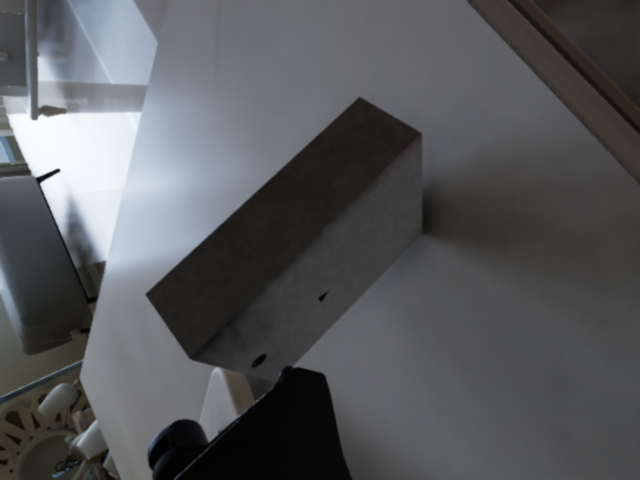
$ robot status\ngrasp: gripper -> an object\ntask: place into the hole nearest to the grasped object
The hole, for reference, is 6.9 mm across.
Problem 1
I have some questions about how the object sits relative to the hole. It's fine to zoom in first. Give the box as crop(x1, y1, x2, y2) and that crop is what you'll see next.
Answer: crop(220, 290, 320, 390)
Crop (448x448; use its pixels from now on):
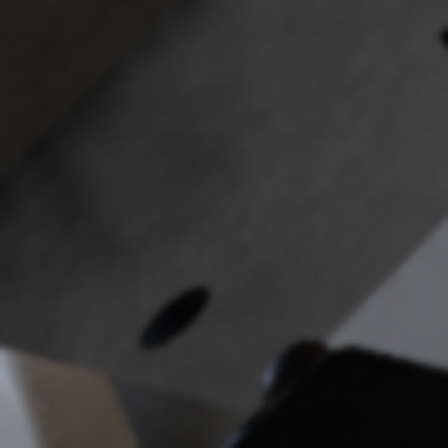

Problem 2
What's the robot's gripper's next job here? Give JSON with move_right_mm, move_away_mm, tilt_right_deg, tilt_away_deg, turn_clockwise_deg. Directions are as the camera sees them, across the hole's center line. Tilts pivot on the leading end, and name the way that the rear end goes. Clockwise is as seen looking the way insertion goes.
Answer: {"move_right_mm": -4.5, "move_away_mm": 2.4, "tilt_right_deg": -1, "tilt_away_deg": -8, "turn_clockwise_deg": 0}

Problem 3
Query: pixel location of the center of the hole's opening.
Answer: (175, 318)

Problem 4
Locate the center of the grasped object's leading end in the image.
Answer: (282, 358)

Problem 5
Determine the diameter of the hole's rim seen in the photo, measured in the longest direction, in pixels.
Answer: 89

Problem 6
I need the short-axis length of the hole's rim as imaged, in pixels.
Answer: 30

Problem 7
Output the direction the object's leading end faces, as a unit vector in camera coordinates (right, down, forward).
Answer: [-0.68, -0.64, 0.34]

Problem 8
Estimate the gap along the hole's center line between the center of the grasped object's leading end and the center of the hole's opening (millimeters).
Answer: 9.5

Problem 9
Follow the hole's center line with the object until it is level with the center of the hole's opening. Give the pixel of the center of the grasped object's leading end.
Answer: (211, 272)

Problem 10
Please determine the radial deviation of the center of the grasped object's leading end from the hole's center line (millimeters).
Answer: 5.1
